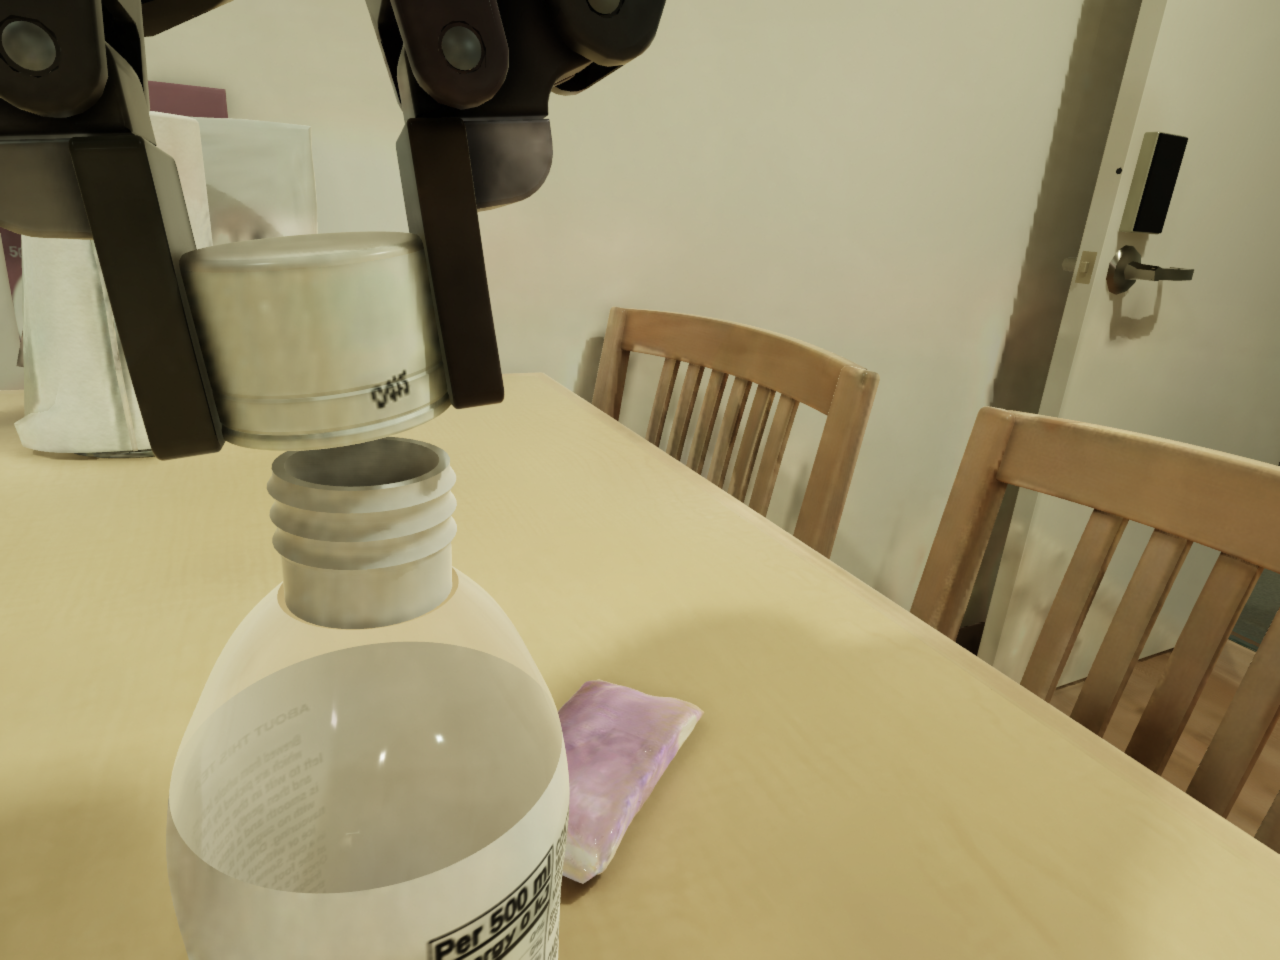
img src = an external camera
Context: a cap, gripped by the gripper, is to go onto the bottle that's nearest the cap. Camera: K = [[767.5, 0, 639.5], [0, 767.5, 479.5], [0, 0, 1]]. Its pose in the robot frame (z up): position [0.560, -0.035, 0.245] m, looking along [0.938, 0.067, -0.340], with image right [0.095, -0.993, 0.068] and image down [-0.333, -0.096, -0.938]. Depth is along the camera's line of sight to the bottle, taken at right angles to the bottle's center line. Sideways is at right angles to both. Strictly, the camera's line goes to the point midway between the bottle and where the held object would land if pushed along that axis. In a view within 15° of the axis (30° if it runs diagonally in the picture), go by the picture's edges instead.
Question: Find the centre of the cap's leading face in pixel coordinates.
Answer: (341, 410)
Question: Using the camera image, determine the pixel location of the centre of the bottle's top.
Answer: (363, 460)
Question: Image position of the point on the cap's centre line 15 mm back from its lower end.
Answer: (319, 306)
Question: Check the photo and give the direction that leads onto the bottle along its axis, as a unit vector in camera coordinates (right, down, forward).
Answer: [-0.07, 0.94, 0.34]
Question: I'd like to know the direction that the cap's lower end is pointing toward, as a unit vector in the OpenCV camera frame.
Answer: [0.04, 0.91, 0.40]
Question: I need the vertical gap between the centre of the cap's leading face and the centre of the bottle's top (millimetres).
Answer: 8
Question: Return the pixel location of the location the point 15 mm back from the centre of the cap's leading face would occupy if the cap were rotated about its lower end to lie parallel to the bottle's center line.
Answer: (334, 305)
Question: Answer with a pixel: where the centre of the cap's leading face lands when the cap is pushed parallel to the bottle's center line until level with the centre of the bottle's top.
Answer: (344, 461)
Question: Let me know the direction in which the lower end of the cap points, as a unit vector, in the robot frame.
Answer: [0.08, -0.10, -0.99]
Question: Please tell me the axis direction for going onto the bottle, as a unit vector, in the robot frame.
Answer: [0.00, 0.00, -1.00]
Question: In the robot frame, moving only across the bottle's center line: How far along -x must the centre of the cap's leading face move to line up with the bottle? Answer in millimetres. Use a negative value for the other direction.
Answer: -1
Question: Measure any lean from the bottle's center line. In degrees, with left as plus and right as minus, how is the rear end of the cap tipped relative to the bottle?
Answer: +7°
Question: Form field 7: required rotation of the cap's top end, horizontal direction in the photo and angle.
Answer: Right, 7°
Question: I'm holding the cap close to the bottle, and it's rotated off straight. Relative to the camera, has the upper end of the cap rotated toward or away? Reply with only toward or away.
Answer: toward
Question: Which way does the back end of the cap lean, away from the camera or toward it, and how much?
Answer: Toward the camera, 2 degrees.
